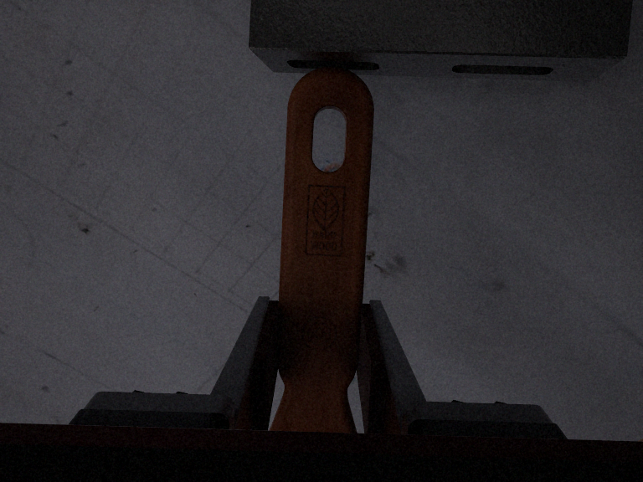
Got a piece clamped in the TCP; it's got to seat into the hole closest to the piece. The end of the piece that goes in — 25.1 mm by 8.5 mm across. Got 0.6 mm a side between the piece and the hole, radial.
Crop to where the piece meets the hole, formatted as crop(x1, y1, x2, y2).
crop(170, 50, 520, 400)
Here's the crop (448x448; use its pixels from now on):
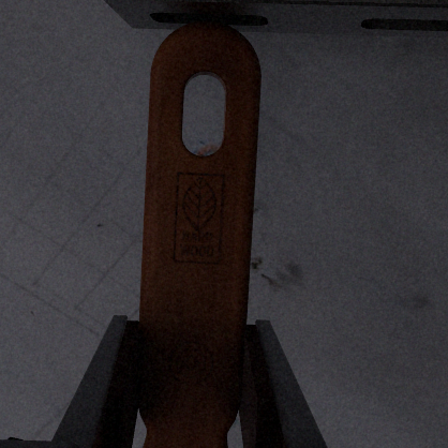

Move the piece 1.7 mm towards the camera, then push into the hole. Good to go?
No. Roll the piece 10 degrees counterclockwise, as seen from its rear end. Then make that move, and guide it straight in.

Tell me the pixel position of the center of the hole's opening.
(208, 19)

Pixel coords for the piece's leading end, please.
(208, 22)

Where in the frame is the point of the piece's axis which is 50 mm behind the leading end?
(197, 242)

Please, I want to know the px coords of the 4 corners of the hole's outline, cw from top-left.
(146, 12), (266, 15), (268, 26), (155, 22)

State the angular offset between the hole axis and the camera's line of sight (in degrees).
77 degrees

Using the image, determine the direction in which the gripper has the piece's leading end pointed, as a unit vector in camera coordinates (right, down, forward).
[0.05, -0.99, -0.11]

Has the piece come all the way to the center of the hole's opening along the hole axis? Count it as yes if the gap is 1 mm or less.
yes

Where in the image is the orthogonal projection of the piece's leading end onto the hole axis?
(208, 20)

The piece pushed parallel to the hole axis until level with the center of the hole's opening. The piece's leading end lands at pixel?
(208, 21)
